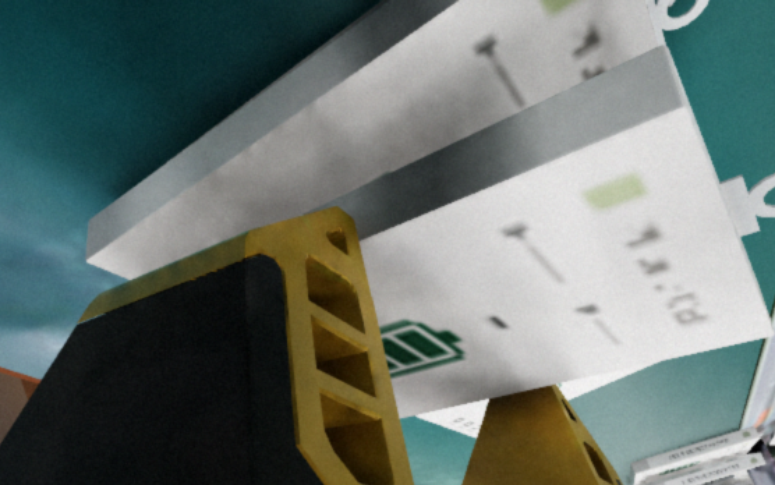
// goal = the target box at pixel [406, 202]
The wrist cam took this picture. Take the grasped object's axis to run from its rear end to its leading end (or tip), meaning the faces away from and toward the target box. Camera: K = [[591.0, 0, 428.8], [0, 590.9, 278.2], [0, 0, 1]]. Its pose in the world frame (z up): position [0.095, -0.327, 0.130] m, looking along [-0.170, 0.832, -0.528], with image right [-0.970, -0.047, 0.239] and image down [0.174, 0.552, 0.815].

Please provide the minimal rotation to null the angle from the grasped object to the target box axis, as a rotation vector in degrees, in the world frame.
[2, -14, 0]
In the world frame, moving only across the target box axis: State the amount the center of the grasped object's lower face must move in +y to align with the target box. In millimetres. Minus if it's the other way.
-7
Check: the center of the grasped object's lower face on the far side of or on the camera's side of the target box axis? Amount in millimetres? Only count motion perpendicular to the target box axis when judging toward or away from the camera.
7 mm to the far side
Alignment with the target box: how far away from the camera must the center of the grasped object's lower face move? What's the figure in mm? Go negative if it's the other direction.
-7
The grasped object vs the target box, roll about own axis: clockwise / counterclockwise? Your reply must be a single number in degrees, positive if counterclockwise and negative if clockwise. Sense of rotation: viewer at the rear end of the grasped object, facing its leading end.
4
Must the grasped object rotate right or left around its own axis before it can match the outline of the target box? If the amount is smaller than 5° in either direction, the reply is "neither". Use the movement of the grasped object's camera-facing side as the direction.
neither
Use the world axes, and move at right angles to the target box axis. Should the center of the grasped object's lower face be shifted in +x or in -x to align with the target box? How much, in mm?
0 mm
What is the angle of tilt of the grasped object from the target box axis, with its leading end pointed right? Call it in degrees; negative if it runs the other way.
14
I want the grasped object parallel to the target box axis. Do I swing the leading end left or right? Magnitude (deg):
14° left
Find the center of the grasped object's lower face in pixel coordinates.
(428, 293)
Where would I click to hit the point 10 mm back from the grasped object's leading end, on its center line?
(427, 331)
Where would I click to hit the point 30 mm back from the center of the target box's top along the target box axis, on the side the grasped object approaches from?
(435, 303)
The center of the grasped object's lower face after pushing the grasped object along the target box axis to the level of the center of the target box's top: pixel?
(406, 219)
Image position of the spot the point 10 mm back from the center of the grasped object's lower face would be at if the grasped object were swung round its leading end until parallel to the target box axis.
(438, 329)
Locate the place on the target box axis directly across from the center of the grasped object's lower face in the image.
(428, 278)
